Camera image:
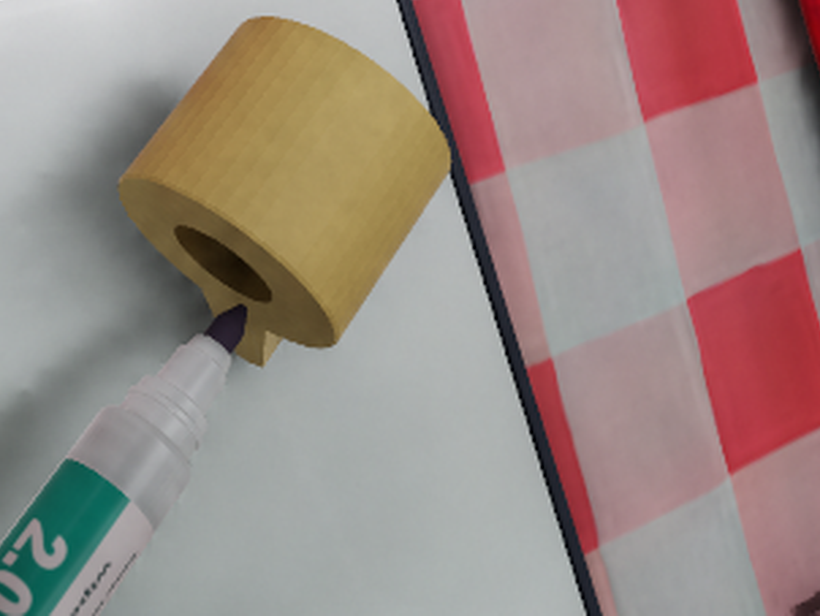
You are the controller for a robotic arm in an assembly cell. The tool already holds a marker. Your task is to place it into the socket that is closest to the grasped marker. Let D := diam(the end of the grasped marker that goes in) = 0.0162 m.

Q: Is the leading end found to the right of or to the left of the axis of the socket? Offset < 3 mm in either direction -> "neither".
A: right
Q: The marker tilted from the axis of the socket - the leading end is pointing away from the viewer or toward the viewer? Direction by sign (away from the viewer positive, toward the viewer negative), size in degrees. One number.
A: 9
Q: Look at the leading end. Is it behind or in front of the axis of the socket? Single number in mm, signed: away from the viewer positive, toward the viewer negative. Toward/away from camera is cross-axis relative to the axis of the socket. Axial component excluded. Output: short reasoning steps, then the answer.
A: Leading end at [244, 306], socket at [222, 264]
Gap along the axis ≈ 2.4 mm
Pushed straight in, it lands at [252, 294]
Its miss has a component of 5.9 px away from the viewer
Scale that way ≈ 1.69 px/mm
Offset = 5.9 / 1.69 = 3.5 mm
=> 3.5
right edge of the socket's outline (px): [271, 301]
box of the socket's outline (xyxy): [174, 225, 272, 302]
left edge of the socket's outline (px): [174, 228]
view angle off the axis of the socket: 75°
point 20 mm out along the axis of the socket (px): [147, 369]
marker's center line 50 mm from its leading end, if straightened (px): [46, 589]
